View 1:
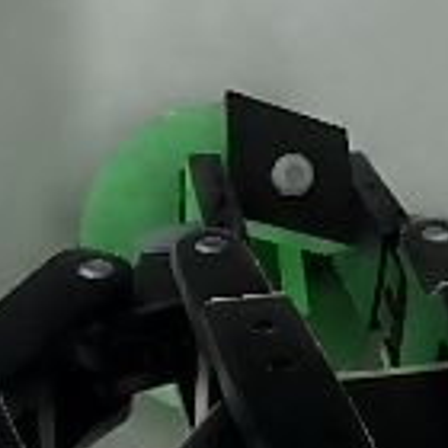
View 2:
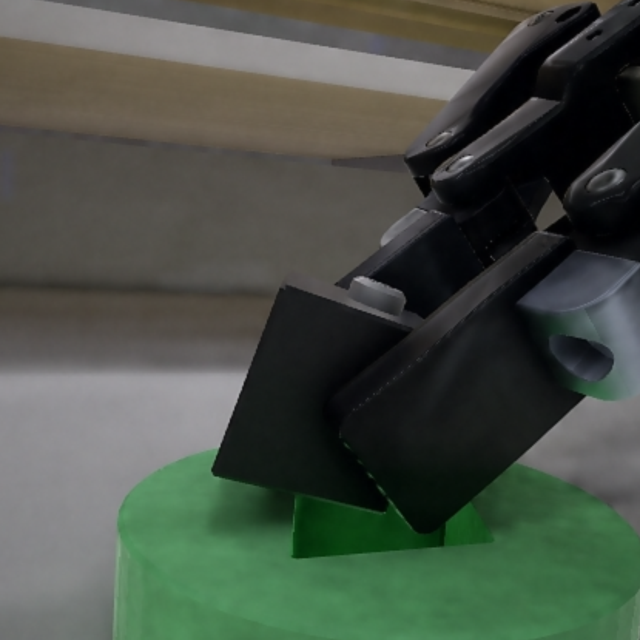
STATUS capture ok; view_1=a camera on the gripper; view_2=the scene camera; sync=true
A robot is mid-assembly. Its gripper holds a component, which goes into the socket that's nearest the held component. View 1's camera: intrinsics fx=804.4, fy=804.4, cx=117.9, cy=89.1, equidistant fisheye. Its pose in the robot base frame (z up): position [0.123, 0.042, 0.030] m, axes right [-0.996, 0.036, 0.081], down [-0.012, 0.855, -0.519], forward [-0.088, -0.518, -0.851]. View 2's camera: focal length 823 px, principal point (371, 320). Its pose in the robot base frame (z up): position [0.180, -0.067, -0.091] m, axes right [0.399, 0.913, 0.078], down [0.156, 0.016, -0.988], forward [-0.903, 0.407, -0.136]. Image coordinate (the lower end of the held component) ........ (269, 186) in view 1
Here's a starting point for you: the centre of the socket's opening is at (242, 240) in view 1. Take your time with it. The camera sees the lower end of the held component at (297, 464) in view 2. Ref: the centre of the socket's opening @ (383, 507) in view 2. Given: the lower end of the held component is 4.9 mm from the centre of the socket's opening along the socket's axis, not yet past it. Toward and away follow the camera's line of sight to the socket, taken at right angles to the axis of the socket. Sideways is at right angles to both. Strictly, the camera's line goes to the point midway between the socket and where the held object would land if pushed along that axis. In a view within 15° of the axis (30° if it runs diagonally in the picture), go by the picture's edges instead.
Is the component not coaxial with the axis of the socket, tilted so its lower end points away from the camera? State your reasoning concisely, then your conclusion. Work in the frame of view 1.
If it were straight, the component would be seen about 29° from end-on
It's seen about 14° from end-on
Its tail end leans 29 - 14 = 15° toward the camera, so its lower end points away from the camera
Answer: Yes
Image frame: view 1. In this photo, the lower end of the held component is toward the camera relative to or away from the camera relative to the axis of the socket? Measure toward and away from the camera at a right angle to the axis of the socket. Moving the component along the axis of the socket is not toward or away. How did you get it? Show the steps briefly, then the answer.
View 1: lower end at (269, 186), socket at (242, 240)
View 2: lower end at (297, 464), socket at (383, 507)
Let g be the gap along the axis, d the offset away from view 1's camera, and s the offset to the right in view 1
s ≈ -1.3 mm
In view 1 it looks 13.4 mm out along the axis: 0.41 g + 0.91 d + 0.01 s = 13.4
In view 2 it looks 4.9 mm out along the axis: 0.94 g + 0.05 d + 0.35 s = 4.9
Solving: g = 5.0 mm, d = 12.5 mm
Answer: Away
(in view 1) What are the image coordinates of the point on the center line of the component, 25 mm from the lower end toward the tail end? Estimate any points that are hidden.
(293, 167)
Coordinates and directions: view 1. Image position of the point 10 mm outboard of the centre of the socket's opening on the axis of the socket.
(253, 224)
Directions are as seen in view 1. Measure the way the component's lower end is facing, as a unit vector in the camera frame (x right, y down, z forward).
[0.00, 0.26, 0.97]
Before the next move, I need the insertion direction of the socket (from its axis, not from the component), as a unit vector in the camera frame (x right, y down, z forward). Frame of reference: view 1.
[-0.08, 0.52, 0.85]
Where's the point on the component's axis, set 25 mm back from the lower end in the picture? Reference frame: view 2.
(361, 300)
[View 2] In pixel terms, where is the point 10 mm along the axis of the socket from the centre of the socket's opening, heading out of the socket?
(388, 439)
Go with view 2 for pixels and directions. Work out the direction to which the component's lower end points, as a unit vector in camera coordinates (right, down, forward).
[-0.36, 0.93, 0.10]
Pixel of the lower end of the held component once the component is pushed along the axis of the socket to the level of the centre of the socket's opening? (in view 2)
(295, 497)
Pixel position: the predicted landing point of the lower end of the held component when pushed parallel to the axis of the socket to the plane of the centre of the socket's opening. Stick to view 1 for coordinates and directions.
(263, 195)
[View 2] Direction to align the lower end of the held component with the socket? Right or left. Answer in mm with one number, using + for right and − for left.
12.5
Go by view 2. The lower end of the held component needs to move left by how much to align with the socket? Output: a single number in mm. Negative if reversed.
-12.5
